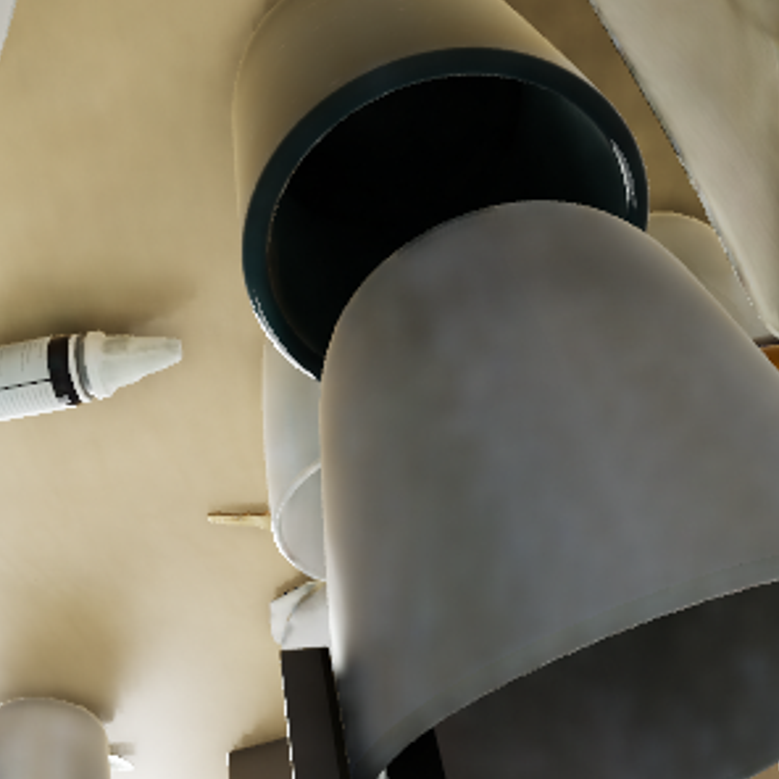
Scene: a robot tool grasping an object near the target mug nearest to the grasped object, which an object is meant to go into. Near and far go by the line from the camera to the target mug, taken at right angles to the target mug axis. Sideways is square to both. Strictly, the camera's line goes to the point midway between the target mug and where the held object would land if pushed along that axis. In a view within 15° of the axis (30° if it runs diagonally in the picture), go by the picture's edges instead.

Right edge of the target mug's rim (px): (630, 178)
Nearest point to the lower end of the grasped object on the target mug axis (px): (493, 336)
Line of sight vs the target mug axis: 36.3 degrees
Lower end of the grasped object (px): (509, 360)
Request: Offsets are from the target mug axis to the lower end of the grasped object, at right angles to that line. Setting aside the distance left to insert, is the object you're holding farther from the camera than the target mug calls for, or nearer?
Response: Farther
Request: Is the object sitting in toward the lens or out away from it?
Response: out
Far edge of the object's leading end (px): (555, 466)
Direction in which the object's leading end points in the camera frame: [-0.18, -0.65, 0.74]
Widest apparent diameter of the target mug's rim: 379 px
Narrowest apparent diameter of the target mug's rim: 308 px
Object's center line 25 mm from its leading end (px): (546, 449)
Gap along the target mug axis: 29.5 mm
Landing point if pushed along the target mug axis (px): (472, 277)
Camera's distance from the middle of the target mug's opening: 18.4 cm
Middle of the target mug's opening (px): (457, 254)
